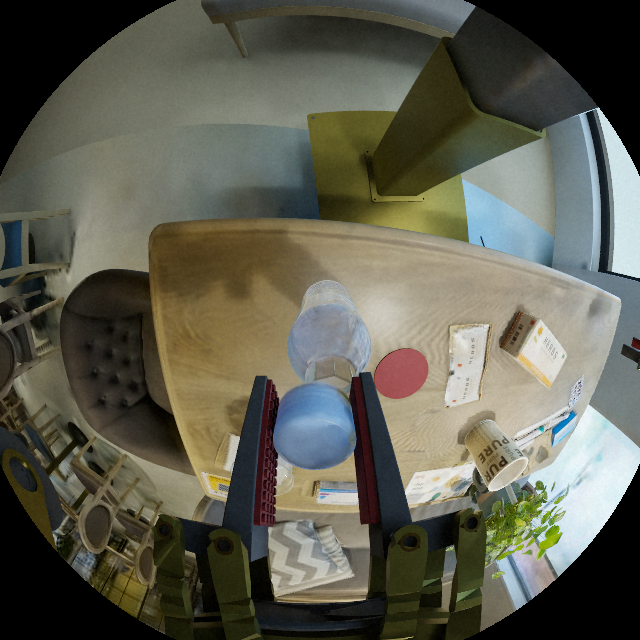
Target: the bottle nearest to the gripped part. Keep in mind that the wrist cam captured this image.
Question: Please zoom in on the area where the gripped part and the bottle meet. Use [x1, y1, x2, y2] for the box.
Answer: [230, 310, 400, 480]
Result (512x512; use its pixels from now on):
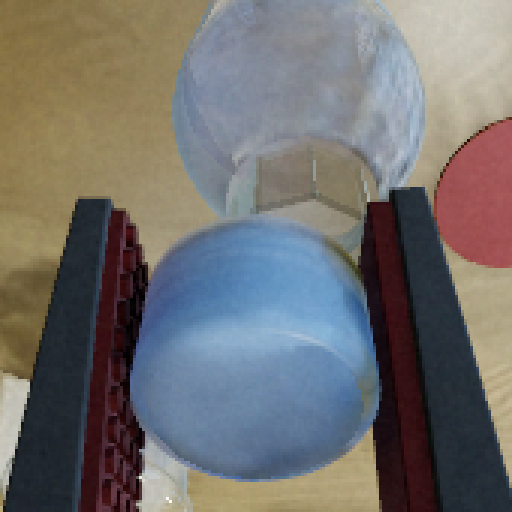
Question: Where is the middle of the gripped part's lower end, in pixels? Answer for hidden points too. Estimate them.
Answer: (256, 302)
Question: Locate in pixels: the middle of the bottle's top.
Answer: (304, 261)
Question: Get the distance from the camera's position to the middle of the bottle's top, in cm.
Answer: 12.1 cm
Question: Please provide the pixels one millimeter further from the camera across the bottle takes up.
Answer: 4.9
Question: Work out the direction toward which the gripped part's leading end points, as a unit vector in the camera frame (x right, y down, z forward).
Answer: [0.00, -0.28, 0.96]
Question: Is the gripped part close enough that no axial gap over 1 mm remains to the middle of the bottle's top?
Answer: No
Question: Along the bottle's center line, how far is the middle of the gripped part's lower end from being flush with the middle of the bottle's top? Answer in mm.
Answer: 14 mm
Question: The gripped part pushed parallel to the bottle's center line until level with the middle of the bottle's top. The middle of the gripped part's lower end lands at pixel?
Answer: (259, 249)
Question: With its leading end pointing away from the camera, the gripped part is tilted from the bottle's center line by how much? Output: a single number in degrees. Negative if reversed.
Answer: 0.1
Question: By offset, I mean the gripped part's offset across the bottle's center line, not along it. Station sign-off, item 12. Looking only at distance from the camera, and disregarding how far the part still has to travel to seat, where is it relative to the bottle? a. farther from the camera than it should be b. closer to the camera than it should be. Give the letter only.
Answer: b
